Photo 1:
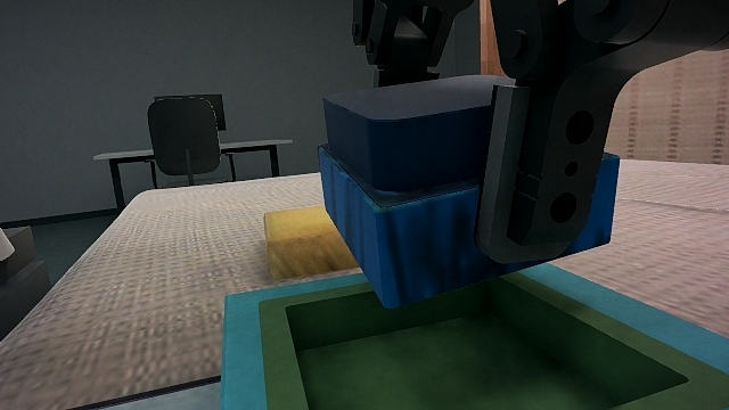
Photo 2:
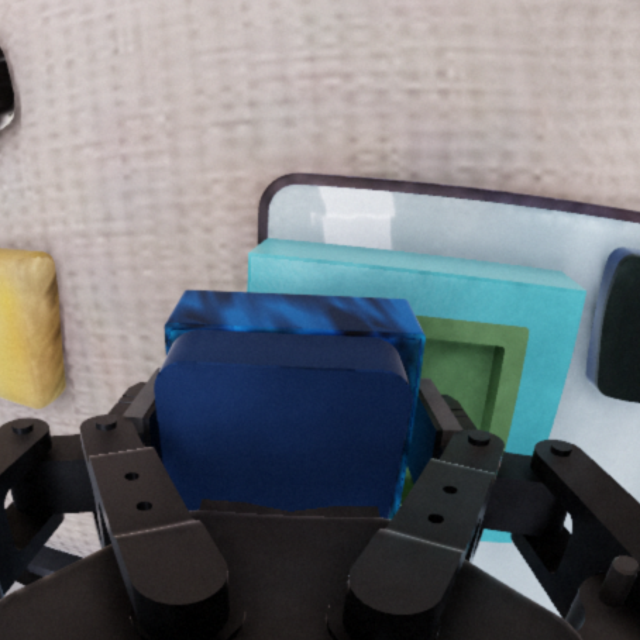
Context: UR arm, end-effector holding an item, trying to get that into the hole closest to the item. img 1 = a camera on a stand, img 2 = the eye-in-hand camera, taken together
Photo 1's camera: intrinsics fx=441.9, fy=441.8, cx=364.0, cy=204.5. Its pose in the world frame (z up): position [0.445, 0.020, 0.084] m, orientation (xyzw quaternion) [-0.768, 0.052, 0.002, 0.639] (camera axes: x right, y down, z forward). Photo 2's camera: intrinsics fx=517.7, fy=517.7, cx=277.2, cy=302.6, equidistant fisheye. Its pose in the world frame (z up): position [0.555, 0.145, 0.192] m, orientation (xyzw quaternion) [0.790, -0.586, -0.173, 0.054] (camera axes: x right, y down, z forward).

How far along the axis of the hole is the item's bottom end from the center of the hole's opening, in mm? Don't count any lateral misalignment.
17.7 mm

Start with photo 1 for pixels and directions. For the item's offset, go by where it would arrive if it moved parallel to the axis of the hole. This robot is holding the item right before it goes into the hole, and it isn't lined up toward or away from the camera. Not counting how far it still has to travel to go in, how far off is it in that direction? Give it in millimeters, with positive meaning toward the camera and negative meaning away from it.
-37.9 mm

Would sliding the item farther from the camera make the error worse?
Yes

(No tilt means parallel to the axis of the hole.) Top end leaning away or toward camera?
toward

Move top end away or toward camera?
away

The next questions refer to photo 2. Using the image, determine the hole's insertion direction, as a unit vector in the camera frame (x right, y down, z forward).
[0.21, -0.29, 0.93]

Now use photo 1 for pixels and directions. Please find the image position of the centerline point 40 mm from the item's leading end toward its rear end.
[442, 94]

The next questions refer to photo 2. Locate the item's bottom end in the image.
[295, 391]

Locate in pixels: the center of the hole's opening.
[393, 427]

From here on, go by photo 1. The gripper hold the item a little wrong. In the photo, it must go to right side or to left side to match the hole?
Left side

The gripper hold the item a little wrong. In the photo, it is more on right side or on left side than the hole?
Right side

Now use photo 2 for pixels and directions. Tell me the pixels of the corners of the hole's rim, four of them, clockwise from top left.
[300, 323], [512, 347], [469, 511], [288, 489]

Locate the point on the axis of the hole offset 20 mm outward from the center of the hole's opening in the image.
[393, 458]

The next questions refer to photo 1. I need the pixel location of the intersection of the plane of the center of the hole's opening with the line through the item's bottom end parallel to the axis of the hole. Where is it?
[448, 280]

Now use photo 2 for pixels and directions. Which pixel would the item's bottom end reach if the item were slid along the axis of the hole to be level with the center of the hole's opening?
[304, 368]

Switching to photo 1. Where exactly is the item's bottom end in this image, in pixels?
[446, 226]

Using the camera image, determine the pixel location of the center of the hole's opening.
[442, 338]

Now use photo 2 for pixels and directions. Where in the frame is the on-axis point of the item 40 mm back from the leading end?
[293, 476]

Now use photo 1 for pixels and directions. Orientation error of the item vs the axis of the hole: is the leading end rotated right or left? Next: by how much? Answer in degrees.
0 degrees

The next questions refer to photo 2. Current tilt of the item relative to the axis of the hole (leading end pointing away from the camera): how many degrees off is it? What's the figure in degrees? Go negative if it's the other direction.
-4

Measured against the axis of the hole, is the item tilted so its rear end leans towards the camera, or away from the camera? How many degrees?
Away, 4 degrees
